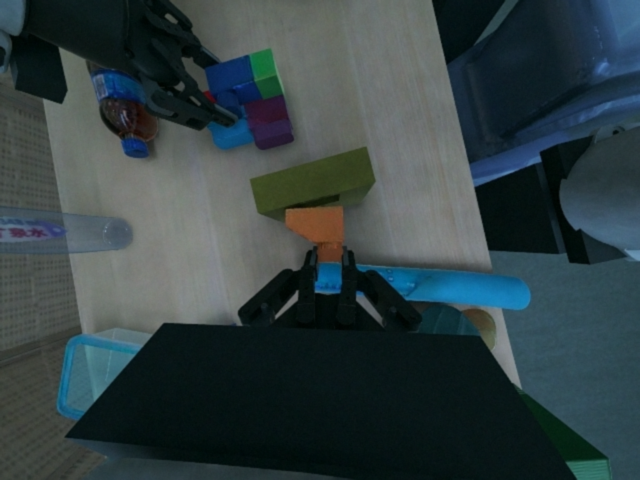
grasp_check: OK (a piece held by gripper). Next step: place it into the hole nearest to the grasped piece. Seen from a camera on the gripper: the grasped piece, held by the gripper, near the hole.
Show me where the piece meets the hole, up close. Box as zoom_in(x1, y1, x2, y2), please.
zoom_in(250, 160, 370, 280)
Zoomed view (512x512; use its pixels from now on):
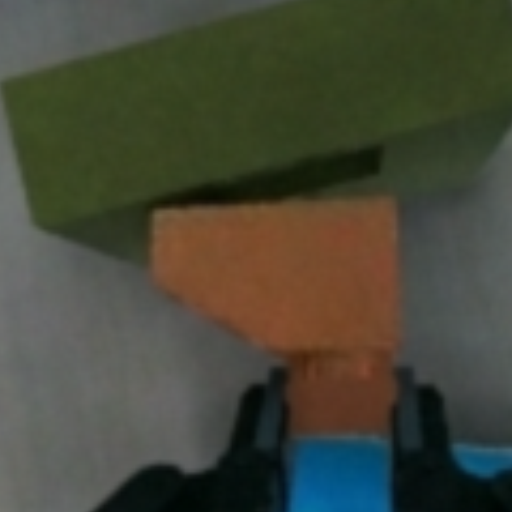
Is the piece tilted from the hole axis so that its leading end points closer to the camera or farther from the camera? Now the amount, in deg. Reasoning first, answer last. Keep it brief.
If it were straight, the piece would be seen about 80° from end-on
It's seen about 73° from end-on
Its rear end leans 80 - 73 = 7° closer to the camera, so its leading end points farther from the camera
=> 7° farther
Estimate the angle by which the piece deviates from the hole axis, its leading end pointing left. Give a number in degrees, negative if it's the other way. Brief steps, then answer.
Leading end at (278, 220)
30 mm back along its center line: (281, 331)
If it were straight, that would be at (305, 329)
The difference has a component of 23.7 px left
At about 3.8 px/mm, that's 23.7 / 3.8 = 6.2 mm
Its rear end leans asin(6.2 / 30) = 12° that way, so its leading end points right
=> -12
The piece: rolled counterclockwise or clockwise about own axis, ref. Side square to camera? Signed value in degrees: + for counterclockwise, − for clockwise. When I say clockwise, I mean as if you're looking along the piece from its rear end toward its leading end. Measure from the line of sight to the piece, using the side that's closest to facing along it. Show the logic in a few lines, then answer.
Across its leading end, its midline runs from (165, 226) to (392, 213)
Square to the camera, that would run from (163, 223) to (392, 217)
So it's rolled about 6° counterclockwise
=> 6
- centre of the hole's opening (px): (268, 189)
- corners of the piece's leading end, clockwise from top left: (150, 208), (394, 194), (391, 230), (179, 242)
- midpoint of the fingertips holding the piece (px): (342, 408)
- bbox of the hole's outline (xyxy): [141, 143, 384, 228]
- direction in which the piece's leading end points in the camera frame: [-0.03, -0.99, 0.15]
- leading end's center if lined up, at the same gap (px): (278, 227)
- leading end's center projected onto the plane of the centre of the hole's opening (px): (268, 180)
